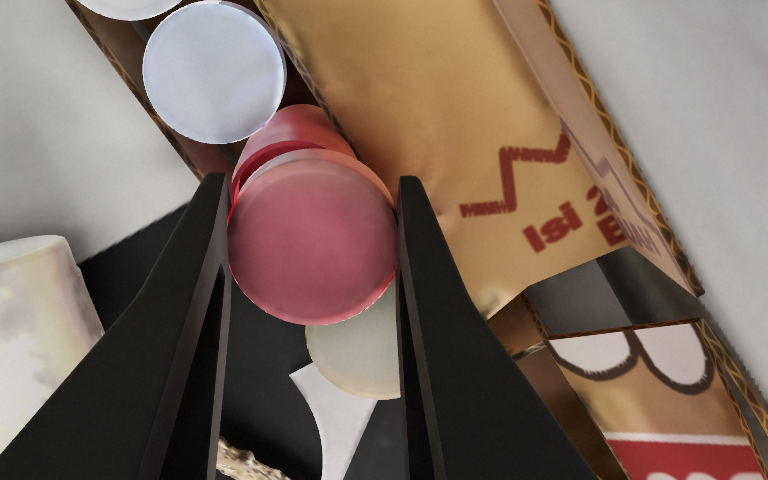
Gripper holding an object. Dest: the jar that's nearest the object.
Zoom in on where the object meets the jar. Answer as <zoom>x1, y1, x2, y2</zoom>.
<zoom>160, 80, 510, 430</zoom>
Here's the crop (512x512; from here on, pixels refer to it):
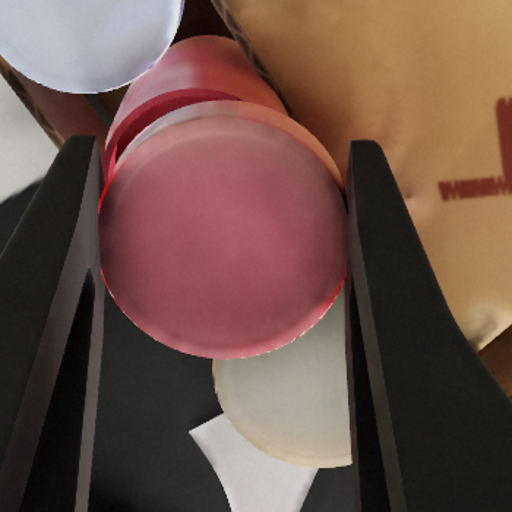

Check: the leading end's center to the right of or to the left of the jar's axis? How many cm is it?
Right, 0.4 cm

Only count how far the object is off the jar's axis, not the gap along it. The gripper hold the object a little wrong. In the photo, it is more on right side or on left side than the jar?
Right side

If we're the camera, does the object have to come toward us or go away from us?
toward us

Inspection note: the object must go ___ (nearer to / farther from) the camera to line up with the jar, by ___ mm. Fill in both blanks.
Nearer to, 2 mm
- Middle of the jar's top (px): (197, 182)
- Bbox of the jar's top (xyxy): [100, 89, 292, 273]
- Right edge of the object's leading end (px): (348, 233)
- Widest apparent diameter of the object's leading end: 246 px
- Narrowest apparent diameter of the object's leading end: 233 px
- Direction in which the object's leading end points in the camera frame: [-0.03, -0.30, 0.95]
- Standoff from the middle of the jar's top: 0.9 cm
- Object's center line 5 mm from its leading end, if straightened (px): (226, 232)
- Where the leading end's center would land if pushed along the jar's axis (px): (228, 199)
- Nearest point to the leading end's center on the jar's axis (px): (194, 203)
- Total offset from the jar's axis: 0.5 cm
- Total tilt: 1°
